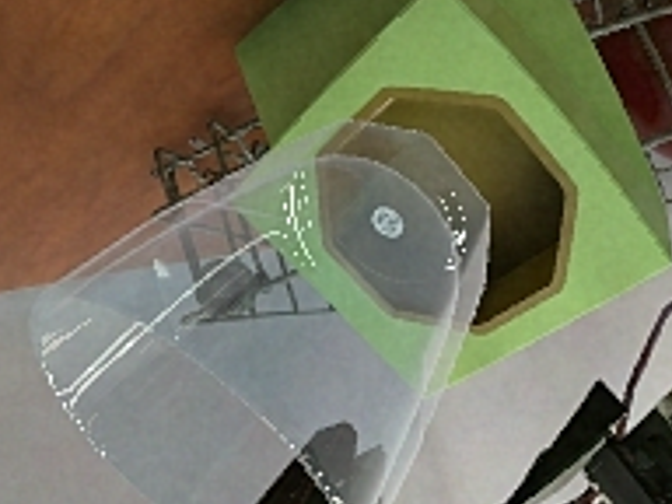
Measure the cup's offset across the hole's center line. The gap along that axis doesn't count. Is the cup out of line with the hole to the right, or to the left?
left

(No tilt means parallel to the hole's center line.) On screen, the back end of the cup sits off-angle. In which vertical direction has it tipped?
Down

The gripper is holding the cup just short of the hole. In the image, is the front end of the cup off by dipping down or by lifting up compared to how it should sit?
up

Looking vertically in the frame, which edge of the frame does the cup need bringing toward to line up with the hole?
The bottom edge

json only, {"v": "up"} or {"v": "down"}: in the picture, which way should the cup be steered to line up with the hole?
{"v": "down"}

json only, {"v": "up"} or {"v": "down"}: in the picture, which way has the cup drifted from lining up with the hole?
{"v": "up"}

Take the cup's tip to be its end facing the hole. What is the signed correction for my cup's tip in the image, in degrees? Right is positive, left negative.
-7.8°

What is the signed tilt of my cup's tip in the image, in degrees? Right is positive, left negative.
7.8°
